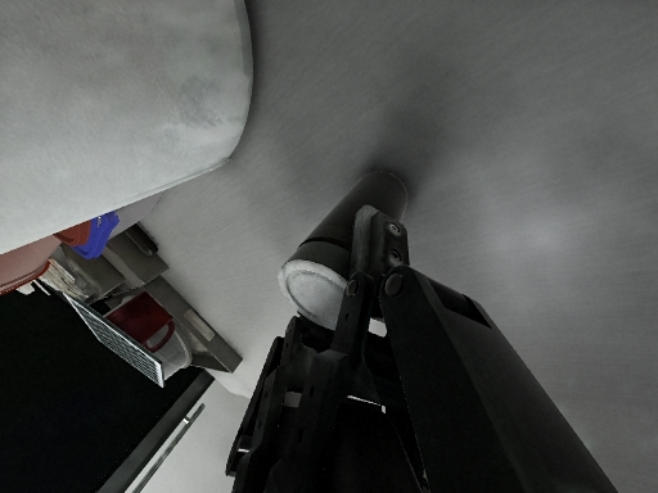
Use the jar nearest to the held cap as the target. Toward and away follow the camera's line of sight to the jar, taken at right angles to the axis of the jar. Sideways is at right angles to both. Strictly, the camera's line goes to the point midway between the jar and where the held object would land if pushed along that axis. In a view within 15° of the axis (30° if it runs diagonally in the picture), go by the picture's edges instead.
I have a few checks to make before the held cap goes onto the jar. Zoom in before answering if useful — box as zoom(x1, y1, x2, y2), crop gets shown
zoom(250, 200, 390, 340)
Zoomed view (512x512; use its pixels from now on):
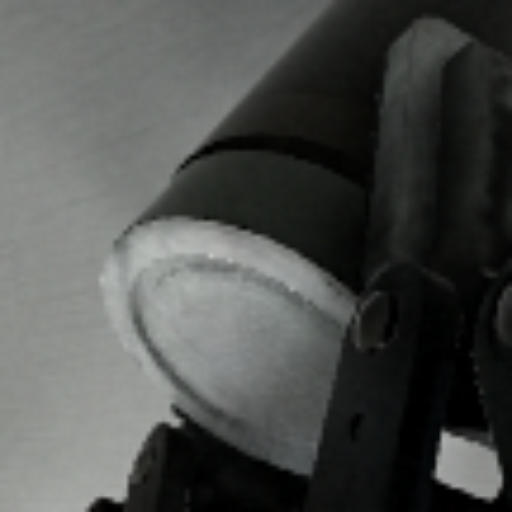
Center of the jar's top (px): [305, 271]
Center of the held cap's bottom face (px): [301, 285]
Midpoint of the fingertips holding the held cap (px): [367, 137]
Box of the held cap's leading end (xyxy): [161, 150, 461, 398]
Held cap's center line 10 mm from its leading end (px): [263, 344]
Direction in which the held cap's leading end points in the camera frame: [0.45, -0.59, 0.68]
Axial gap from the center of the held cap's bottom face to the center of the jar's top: 1.7 mm
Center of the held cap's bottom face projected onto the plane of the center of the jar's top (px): [306, 275]
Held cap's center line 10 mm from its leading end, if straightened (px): [266, 342]

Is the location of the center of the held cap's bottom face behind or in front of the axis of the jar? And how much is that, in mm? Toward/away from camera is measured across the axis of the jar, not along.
Behind, 0.5 mm

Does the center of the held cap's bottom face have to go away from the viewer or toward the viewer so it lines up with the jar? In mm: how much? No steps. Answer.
Toward, 0.5 mm

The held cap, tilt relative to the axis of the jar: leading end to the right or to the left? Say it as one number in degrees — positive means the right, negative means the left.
1

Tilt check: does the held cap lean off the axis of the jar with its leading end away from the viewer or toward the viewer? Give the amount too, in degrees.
Toward, 4°

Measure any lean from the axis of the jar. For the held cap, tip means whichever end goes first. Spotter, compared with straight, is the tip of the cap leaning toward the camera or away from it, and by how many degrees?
Toward the camera, 4°
